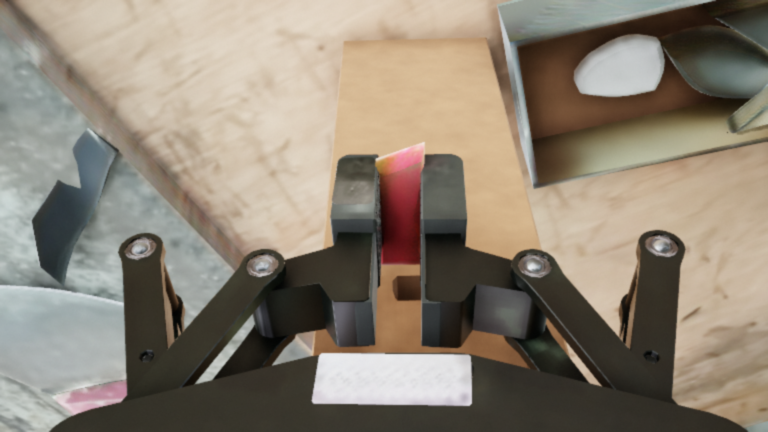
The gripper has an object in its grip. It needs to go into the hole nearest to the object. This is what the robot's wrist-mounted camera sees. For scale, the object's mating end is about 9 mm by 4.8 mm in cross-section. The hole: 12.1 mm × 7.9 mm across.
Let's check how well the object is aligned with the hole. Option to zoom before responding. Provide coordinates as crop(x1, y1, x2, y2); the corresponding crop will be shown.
crop(270, 80, 560, 370)
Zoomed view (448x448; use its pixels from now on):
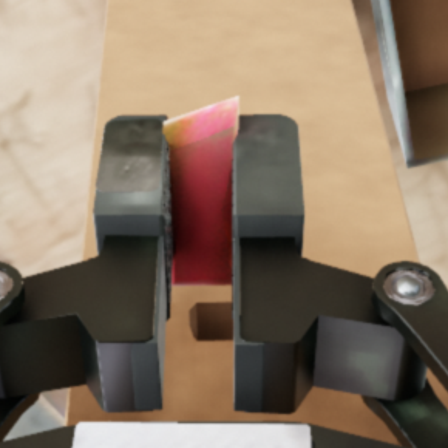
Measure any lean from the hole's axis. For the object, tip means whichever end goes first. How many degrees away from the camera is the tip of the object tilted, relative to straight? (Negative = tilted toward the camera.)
-2°
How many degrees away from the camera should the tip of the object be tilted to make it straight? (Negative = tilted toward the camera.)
2°
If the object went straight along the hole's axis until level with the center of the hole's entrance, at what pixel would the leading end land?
x=204, y=343
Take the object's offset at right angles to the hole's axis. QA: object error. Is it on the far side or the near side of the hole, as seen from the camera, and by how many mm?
Near side, 4.5 mm
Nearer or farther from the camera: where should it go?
farther
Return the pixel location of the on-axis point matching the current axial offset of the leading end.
x=232, y=258
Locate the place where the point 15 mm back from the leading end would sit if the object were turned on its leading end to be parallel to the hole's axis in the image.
x=201, y=190
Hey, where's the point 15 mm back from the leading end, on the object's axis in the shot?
x=201, y=187
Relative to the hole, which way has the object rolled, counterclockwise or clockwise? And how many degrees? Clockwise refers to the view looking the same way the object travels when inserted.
Clockwise, 2°
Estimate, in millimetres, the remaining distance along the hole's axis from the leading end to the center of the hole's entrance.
11.7 mm
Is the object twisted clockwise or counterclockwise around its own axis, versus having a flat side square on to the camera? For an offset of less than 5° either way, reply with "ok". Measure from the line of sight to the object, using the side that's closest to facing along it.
ok
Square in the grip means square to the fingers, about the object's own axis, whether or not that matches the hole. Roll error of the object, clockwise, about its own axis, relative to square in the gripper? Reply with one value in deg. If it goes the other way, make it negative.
0
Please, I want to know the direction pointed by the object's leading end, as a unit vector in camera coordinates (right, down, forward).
[0.03, 0.81, 0.59]
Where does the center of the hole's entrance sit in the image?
x=231, y=320
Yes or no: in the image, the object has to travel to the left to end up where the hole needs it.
No
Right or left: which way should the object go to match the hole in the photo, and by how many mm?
Right, 3.9 mm
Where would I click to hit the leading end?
x=203, y=280
